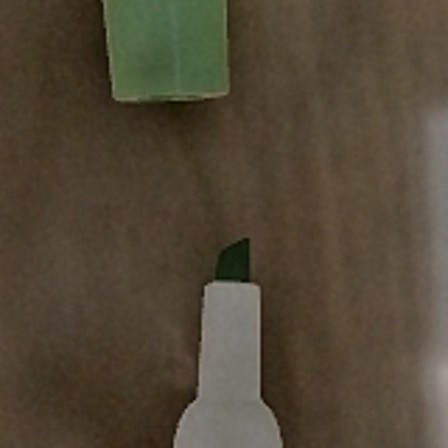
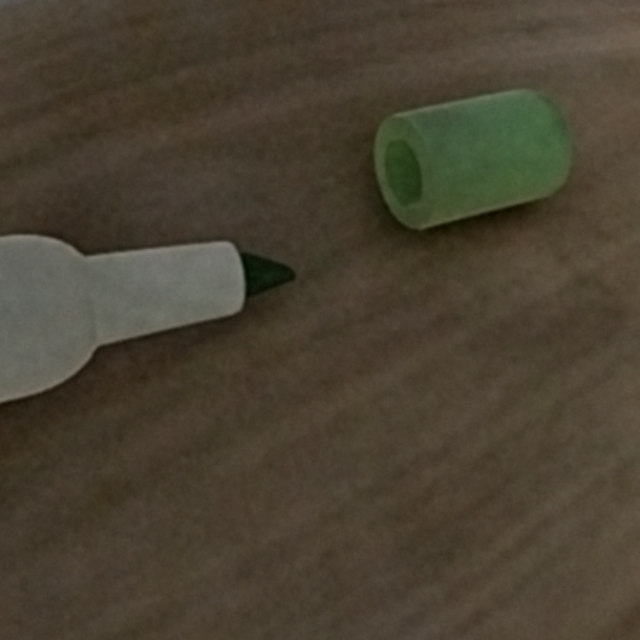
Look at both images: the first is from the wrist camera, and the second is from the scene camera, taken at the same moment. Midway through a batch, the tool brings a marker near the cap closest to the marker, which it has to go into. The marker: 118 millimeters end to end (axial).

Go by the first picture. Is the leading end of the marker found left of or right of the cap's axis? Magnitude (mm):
right, 8 mm
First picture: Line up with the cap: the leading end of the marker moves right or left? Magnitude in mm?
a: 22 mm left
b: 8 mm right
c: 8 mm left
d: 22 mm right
c
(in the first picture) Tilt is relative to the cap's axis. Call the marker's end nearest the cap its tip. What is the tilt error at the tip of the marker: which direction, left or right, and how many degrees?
Right, 5°
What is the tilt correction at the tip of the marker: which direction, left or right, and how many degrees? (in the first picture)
Left, 5°
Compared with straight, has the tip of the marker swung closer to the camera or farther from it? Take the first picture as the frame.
farther
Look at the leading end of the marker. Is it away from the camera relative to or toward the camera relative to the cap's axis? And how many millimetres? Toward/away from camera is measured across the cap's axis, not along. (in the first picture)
away, 2 mm
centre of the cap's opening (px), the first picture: (171, 97)
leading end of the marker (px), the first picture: (239, 238)
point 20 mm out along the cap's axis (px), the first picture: (180, 246)
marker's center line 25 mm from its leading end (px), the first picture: (234, 412)
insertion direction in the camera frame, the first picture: [-0.05, -0.96, -0.28]
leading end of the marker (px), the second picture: (291, 271)
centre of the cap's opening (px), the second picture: (402, 173)
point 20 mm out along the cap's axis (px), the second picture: (259, 213)
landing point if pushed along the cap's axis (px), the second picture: (432, 225)
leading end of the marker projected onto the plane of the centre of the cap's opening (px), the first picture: (232, 94)
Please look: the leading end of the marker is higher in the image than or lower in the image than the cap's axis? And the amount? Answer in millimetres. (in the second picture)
lower, 8 mm
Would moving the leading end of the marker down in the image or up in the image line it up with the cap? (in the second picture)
up
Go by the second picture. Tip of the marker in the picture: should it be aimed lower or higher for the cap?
higher
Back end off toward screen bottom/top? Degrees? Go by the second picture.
Toward screen top, 10°
